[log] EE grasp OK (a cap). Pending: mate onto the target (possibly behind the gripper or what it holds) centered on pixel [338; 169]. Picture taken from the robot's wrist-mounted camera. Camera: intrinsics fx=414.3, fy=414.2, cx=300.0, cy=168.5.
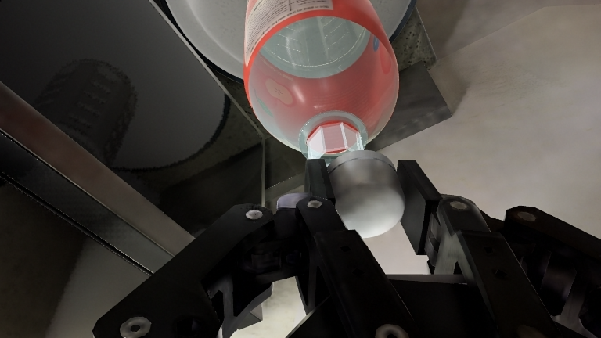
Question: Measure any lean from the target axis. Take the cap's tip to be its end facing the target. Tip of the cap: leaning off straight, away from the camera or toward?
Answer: Away
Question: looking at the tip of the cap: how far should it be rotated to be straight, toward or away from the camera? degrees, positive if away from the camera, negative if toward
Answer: -4°
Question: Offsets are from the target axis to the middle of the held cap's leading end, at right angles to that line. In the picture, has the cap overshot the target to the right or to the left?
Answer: It has overshot to the right.
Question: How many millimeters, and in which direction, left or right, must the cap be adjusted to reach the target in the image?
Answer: 8 mm, left
